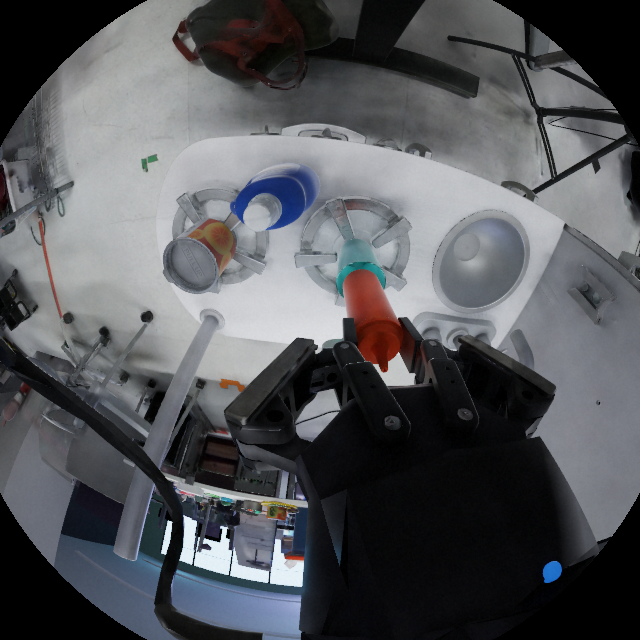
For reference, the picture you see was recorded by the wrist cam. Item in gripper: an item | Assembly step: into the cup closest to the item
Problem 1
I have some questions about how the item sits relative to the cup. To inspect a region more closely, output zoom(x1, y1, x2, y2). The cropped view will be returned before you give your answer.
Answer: zoom(240, 210, 470, 440)
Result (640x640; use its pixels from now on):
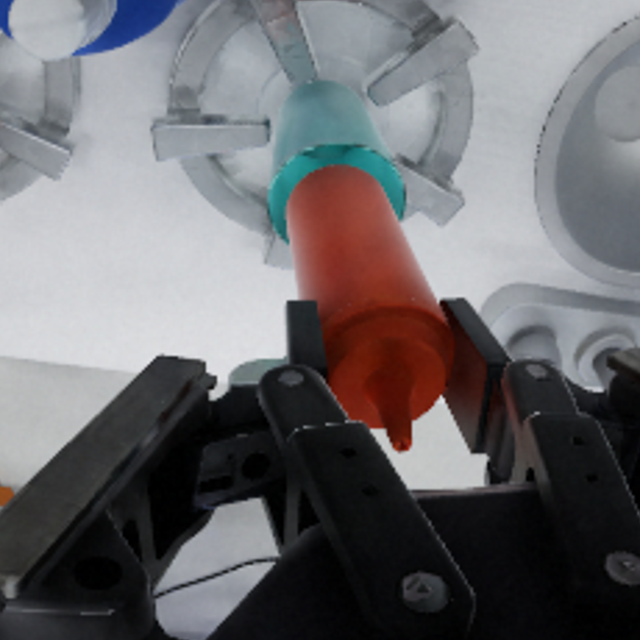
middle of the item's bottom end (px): [337, 212]
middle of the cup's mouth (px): [336, 204]
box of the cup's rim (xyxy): [269, 144, 403, 258]
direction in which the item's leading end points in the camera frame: [0.01, -0.53, 0.85]
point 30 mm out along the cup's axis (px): [345, 257]
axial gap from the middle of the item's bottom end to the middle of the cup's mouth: 5 mm
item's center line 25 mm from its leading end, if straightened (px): [344, 257]
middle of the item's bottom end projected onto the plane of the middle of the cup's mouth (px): [336, 205]
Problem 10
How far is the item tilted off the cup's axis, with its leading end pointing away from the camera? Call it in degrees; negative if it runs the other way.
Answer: 7.7
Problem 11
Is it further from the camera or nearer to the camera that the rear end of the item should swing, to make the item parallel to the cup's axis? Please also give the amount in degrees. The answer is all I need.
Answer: 7.7° further
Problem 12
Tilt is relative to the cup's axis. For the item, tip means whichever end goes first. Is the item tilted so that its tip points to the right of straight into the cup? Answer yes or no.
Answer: no
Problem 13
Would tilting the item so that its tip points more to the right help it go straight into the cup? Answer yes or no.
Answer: yes
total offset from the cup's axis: 0 mm
